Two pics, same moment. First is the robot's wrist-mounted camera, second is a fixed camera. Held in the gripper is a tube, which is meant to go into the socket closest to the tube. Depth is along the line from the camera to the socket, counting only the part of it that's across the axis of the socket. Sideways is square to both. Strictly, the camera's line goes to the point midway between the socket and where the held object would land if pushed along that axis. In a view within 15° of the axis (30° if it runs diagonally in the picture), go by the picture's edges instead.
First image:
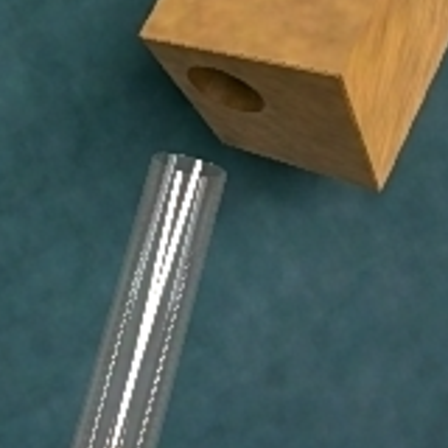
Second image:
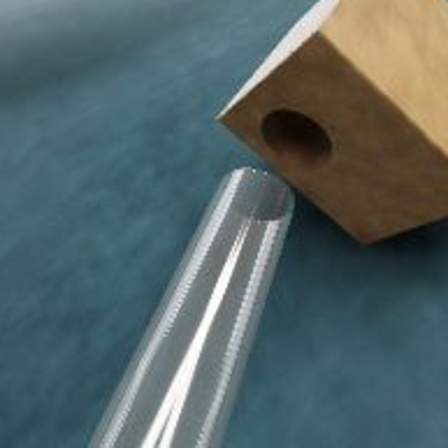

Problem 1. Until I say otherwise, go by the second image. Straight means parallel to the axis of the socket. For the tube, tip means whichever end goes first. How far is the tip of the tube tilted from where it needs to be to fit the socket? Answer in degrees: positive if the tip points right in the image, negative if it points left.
-8.2°
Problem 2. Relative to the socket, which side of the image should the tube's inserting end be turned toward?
Right
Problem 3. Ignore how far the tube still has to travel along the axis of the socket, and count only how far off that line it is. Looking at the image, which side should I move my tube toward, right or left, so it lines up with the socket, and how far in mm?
Right, 1.1 mm
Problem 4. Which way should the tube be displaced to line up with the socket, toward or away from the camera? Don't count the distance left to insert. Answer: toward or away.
away
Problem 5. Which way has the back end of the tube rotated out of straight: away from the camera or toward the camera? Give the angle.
Toward the camera, 8.8°
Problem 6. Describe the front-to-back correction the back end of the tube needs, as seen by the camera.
Leaning away from the camera
